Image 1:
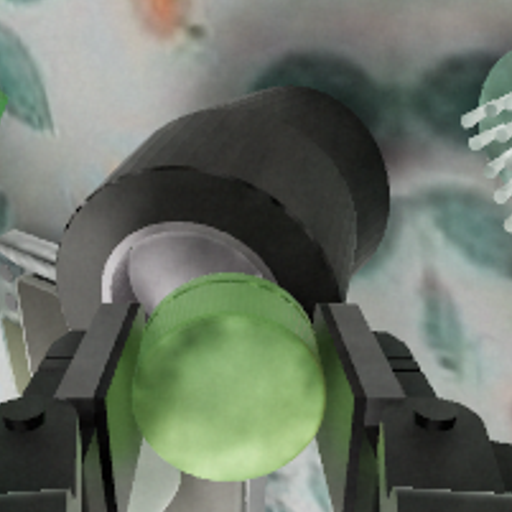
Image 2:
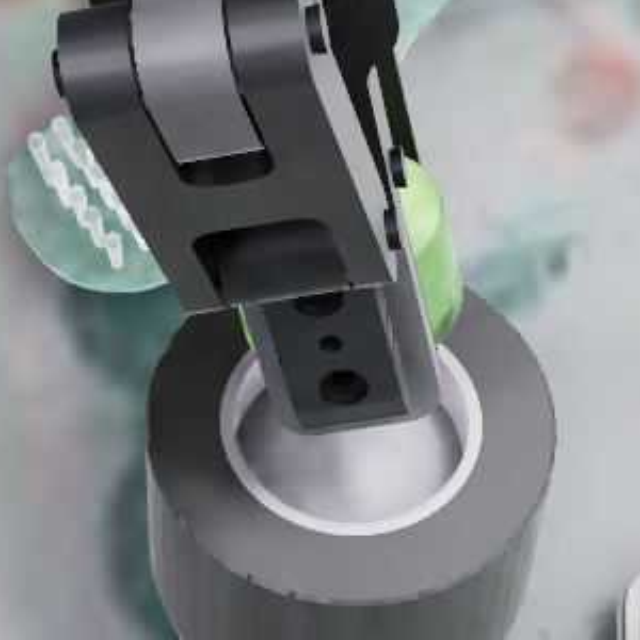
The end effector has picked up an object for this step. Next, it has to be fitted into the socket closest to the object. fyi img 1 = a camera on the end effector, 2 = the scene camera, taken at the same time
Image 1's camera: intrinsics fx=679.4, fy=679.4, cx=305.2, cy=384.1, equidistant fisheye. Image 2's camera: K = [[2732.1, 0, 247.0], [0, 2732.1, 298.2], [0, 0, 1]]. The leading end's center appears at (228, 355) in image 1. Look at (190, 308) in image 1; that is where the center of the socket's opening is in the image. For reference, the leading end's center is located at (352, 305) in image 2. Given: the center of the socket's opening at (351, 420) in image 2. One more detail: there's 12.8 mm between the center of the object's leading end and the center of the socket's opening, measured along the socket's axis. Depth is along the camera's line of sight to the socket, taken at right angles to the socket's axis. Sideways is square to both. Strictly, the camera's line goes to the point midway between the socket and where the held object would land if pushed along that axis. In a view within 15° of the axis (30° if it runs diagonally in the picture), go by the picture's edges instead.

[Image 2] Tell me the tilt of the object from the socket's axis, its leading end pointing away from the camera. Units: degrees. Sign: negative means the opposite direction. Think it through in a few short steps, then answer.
Leading end at (352, 305)
10 mm back along its center line: (340, 252)
If it were straight, that would be at (355, 264)
The difference has a component of 13.4 px away from the camera
At about 6.13 px/mm, that's 13.4 / 6.13 = 2.2 mm
Its rear end leans asin(2.2 / 10) = 13° that way, so its leading end points toward the camera
Answer: -13
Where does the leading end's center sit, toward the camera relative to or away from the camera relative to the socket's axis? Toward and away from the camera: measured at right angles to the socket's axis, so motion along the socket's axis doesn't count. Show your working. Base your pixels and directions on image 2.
Image 2: leading end at (352, 305), socket at (351, 420)
Image 1: leading end at (228, 355), socket at (190, 308)
Let g be the gap along the axis, d the offset away from image 2's camera, and s the offset to the right in image 2
s ≈ -1.1 mm
In image 2 it looks 15.6 mm out along the axis: 0.52 g + 0.85 d = 15.6
In image 1 it looks 4.3 mm out along the axis: 0.61 g - 0.26 d + 0.75 s = 4.3
Solving: g = 12.9 mm, d = 10.5 mm
Answer: Away
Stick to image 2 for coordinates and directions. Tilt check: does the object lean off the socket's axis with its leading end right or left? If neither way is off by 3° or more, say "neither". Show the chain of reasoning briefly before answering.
Leading end at (352, 305)
10 mm back along its center line: (340, 252)
If it were straight, that would be at (355, 264)
The difference has a component of 16.5 px left
At about 7.46 px/mm, that's 16.5 / 7.46 = 2.2 mm
Its rear end leans asin(2.2 / 10) = 13° that way, so its leading end points right
Answer: Right
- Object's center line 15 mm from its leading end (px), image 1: (229, 399)
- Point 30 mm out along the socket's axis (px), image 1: (138, 413)
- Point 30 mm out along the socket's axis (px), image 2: (361, 300)
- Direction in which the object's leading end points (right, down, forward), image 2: [0.19, 0.73, 0.66]
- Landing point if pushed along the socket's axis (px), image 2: (348, 356)
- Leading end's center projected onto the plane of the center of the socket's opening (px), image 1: (244, 314)
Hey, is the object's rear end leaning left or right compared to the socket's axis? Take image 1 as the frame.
Right
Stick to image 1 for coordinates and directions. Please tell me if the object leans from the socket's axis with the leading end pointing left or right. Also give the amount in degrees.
Left, 9°
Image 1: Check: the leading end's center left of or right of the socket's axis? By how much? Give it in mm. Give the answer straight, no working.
Right, 9.7 mm
